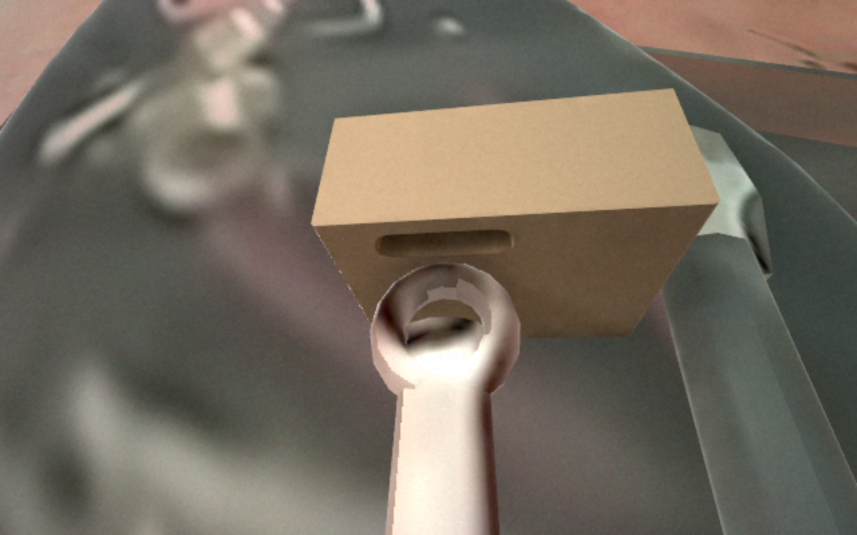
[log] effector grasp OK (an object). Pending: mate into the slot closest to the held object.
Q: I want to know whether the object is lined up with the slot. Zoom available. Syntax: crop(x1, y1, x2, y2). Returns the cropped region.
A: crop(210, 115, 630, 535)
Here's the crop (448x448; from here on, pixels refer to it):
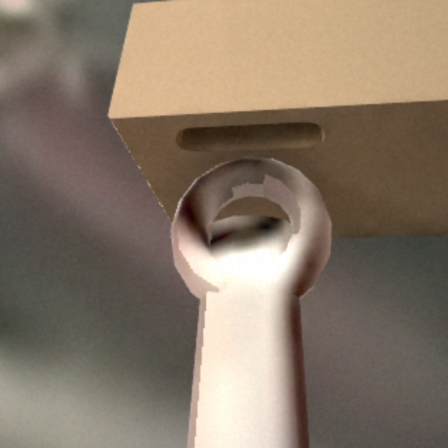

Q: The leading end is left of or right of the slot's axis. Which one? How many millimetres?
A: 0 mm

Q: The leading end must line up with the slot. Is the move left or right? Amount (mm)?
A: 0 mm

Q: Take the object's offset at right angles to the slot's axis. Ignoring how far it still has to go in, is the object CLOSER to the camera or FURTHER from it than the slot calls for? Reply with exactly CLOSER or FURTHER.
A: FURTHER

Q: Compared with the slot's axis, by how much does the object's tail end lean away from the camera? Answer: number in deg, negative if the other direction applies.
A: -10

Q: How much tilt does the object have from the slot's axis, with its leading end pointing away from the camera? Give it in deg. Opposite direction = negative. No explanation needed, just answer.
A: 10

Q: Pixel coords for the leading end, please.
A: (249, 159)

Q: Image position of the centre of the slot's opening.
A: (248, 137)

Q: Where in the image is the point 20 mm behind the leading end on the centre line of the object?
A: (247, 254)

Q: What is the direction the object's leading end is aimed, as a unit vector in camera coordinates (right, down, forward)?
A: [0.04, -0.74, 0.67]

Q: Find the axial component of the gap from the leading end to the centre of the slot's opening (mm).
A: 3 mm

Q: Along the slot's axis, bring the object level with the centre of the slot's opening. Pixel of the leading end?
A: (249, 148)
